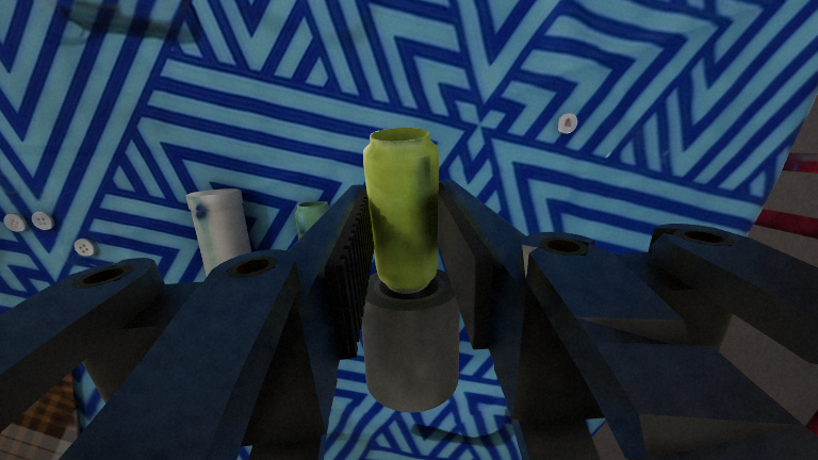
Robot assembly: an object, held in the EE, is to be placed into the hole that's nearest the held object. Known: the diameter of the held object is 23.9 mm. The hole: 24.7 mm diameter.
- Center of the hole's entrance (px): [409, 284]
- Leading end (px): [407, 277]
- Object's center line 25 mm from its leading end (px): [404, 223]
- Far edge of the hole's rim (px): [408, 272]
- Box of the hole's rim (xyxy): [379, 272, 439, 299]
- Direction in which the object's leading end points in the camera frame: [0.04, 0.86, 0.51]
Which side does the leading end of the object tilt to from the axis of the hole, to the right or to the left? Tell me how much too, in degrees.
0.8° right
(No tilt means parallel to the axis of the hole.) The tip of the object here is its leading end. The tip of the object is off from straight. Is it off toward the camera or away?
away
